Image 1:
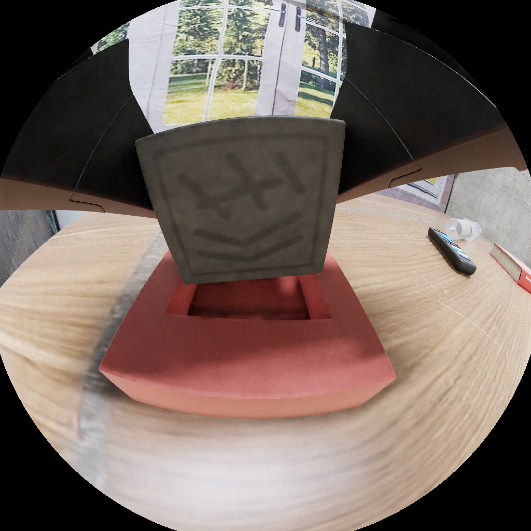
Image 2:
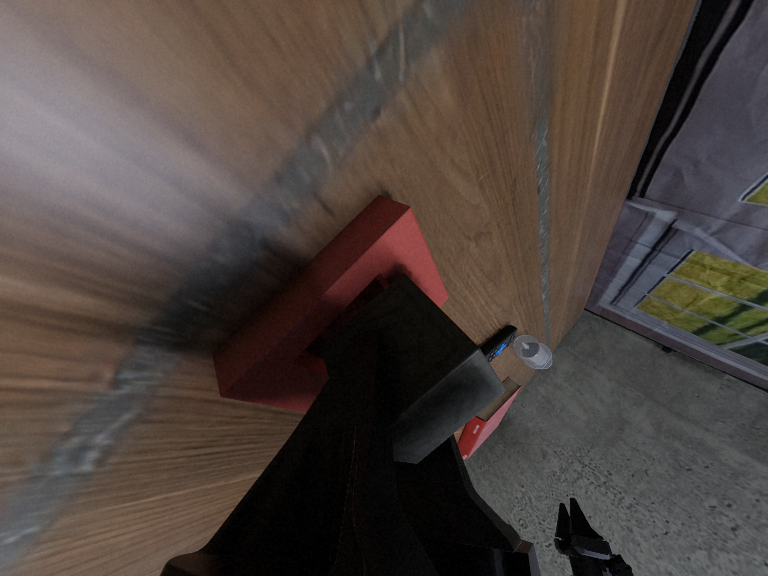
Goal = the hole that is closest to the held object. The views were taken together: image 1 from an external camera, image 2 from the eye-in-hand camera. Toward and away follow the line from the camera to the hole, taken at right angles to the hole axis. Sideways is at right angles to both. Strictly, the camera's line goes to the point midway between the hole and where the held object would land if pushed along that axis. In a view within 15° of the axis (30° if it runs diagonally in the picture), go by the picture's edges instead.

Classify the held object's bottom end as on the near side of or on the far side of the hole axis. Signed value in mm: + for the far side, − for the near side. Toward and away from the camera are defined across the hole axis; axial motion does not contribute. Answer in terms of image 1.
11.3
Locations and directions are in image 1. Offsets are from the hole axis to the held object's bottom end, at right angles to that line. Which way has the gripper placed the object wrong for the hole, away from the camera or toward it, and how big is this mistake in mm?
Away from the camera, 11.3 mm.
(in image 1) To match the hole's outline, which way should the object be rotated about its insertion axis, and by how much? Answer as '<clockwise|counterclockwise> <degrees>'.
clockwise 3
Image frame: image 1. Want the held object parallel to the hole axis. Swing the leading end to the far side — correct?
no
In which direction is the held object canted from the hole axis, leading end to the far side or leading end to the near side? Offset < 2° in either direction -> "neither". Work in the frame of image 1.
far side
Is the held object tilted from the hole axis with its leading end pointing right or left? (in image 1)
right
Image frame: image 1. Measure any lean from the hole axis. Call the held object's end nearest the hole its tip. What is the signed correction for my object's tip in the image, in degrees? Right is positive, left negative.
-7°
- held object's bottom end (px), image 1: (250, 236)
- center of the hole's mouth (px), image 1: (250, 266)
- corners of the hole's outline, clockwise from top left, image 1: (203, 235), (300, 239), (332, 318), (164, 312)
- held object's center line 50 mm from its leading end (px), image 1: (240, 123)
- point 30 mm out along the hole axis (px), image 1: (253, 198)
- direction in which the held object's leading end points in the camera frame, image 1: [0.03, 0.73, 0.69]
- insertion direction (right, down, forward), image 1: [-0.08, 0.83, 0.55]
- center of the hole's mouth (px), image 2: (364, 337)
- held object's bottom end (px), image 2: (387, 331)
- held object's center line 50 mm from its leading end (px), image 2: (439, 413)
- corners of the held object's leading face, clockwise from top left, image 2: (318, 346), (403, 271), (441, 320), (374, 377)
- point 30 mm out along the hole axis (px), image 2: (397, 373)
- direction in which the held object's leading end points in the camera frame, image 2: [-0.42, -0.52, 0.74]
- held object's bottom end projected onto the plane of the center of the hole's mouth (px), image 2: (377, 322)
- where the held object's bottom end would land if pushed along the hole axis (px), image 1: (249, 253)
